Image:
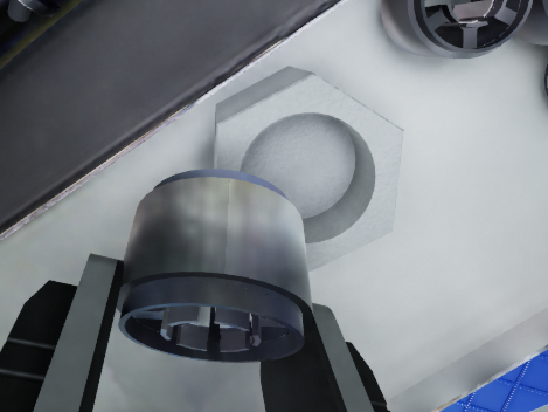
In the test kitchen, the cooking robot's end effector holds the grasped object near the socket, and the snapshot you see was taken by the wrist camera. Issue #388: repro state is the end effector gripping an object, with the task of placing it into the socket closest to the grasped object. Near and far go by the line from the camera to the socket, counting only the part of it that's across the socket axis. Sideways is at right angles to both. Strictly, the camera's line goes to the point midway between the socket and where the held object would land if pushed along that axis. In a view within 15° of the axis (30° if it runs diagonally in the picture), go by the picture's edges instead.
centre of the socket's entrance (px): (307, 179)
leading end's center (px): (219, 212)
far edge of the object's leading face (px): (247, 245)
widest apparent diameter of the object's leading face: 145 px
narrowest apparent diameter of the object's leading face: 77 px
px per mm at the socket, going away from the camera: 3.5
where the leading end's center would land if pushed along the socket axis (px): (218, 180)
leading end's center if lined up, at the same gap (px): (329, 211)
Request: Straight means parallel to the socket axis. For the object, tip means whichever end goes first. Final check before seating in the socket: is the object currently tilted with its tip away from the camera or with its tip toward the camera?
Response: It is tilted with its tip 31° toward the camera.
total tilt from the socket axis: 34 degrees
